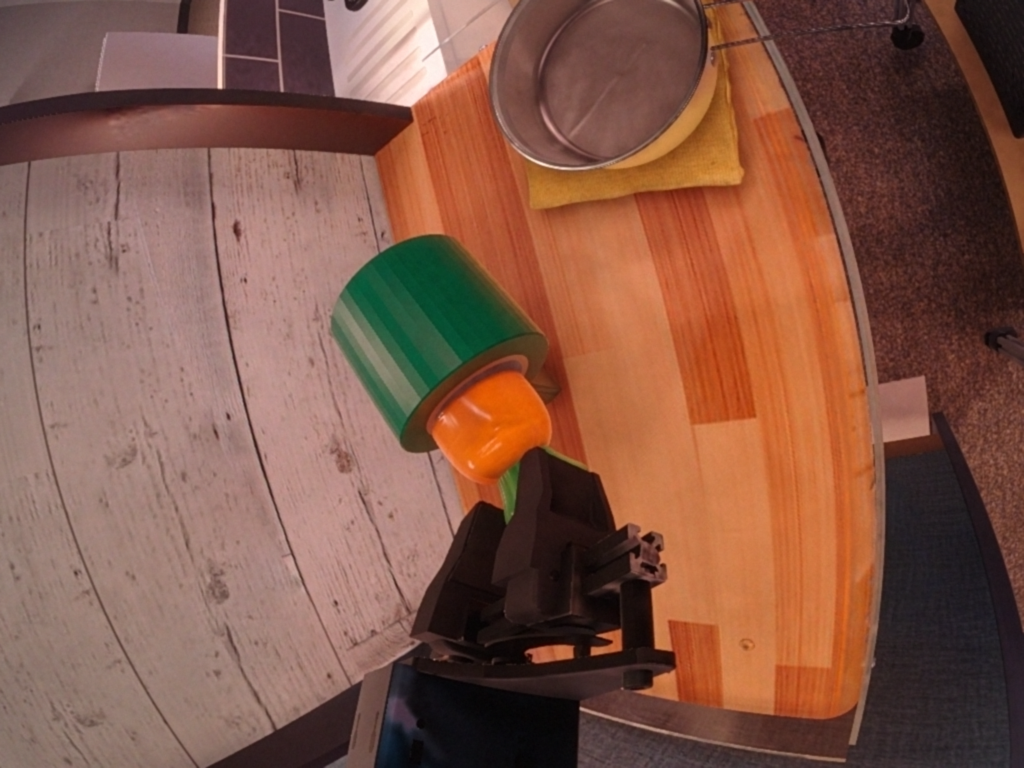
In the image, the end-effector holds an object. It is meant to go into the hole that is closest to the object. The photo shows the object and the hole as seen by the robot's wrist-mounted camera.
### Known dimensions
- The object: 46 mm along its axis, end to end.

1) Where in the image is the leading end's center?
(477, 406)
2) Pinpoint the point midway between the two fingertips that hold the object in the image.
(534, 491)
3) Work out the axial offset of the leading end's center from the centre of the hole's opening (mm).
3.1 mm
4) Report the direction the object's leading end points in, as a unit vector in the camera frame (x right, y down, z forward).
[-0.58, -0.73, 0.35]
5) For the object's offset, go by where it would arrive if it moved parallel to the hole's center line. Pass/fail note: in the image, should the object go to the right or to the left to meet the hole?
To the right
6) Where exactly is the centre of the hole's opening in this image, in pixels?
(478, 398)
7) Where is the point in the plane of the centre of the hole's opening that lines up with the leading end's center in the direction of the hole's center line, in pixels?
(471, 400)
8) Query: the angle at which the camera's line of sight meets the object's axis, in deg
69°
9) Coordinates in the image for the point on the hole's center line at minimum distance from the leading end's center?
(483, 404)
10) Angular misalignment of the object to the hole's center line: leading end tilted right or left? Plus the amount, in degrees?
right, 1°
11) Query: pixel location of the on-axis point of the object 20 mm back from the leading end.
(511, 452)
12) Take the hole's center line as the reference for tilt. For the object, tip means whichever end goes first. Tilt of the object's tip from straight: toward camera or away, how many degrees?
Away, 3°
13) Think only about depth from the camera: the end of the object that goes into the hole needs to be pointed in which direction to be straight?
Toward the camera
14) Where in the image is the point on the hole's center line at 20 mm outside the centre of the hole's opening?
(512, 442)
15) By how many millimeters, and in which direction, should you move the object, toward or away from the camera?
2.6 mm away from the camera
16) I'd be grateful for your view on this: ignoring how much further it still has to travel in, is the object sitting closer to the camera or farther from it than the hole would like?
closer
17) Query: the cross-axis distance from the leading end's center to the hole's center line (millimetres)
3.5 mm
